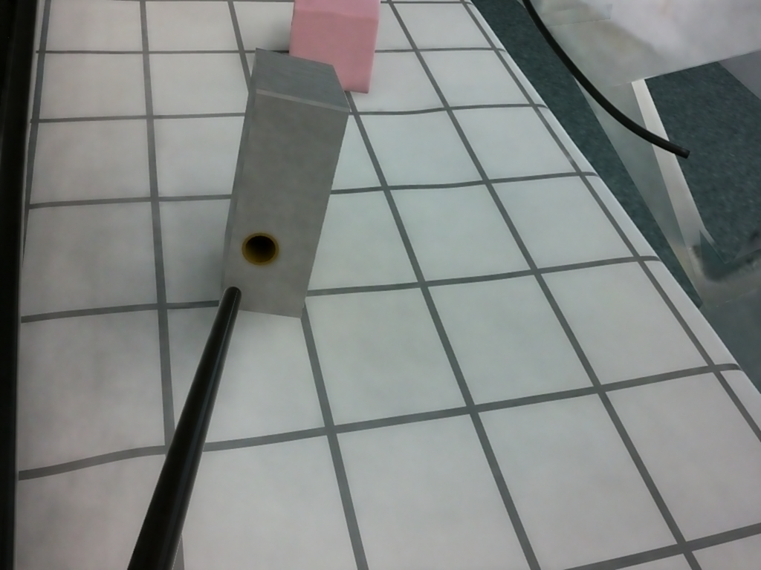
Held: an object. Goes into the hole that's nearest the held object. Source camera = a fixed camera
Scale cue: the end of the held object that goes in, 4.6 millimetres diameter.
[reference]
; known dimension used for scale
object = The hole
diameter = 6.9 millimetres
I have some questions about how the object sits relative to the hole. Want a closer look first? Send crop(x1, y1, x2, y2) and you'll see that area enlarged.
crop(150, 210, 330, 390)
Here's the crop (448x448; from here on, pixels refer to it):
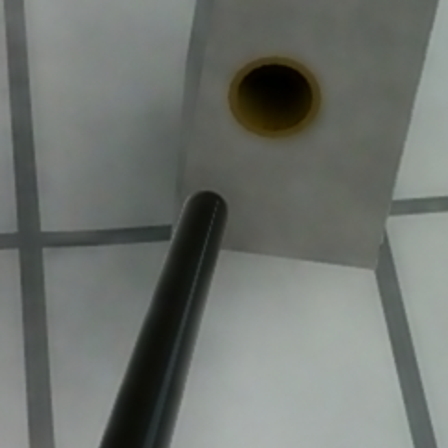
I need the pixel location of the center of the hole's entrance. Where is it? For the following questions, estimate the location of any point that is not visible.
[274, 97]
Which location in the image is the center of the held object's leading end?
[207, 205]
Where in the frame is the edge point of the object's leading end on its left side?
[185, 203]
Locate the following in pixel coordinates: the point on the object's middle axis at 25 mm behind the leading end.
[160, 362]
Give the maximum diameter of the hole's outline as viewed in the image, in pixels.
77 px
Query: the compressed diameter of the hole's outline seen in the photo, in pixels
67 px
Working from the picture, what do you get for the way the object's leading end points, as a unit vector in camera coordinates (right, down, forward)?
[-0.03, -0.48, 0.87]
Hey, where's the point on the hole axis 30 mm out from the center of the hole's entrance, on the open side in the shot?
[277, 274]
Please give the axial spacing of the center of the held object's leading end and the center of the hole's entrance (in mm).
6 mm
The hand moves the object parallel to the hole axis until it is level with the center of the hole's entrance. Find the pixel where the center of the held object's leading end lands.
[209, 174]
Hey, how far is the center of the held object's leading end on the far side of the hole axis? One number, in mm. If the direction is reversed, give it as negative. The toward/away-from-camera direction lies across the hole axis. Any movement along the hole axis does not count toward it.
8
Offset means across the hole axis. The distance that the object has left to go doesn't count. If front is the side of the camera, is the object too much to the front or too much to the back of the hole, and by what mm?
Too much to the back, 8 mm.
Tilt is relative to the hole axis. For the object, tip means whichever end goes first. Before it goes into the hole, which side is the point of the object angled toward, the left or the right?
It's angled toward the right.
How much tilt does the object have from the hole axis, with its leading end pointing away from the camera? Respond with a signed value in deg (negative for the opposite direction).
1
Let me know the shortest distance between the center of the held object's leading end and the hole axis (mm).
10 mm
